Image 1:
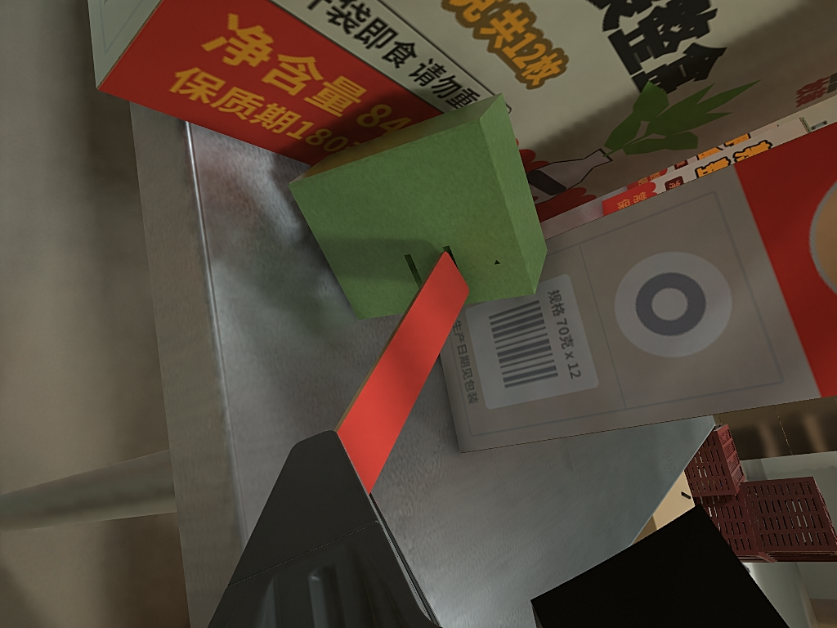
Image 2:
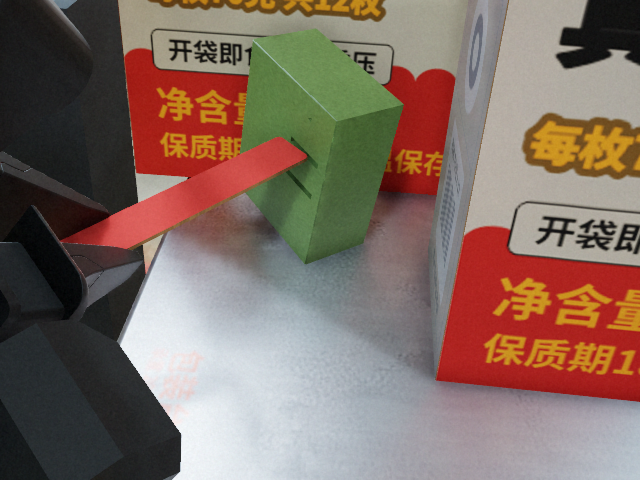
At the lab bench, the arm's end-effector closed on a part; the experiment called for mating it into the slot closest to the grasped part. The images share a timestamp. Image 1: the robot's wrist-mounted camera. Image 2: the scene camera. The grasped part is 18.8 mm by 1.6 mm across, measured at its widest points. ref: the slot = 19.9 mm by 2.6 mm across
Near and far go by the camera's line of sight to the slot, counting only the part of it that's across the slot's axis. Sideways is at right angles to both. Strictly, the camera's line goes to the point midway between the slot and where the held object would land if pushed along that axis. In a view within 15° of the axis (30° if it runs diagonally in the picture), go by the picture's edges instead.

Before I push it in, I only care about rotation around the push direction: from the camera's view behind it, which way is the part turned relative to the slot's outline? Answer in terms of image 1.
Counterclockwise
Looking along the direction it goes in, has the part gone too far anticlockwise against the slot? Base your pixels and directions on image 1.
Yes
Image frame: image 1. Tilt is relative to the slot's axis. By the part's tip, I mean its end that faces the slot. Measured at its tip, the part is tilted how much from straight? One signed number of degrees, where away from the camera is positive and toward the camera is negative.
-10°
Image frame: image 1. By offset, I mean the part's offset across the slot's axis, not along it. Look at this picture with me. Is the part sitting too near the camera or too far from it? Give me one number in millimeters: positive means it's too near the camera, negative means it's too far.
+3 mm
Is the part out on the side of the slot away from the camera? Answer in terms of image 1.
No
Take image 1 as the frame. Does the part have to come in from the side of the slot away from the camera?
No
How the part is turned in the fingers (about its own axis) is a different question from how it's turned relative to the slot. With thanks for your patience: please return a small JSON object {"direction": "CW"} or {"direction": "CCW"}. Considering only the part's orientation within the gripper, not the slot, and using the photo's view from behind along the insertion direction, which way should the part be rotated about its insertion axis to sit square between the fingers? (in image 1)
{"direction": "CW"}
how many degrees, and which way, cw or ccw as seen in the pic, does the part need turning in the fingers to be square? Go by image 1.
19° cw
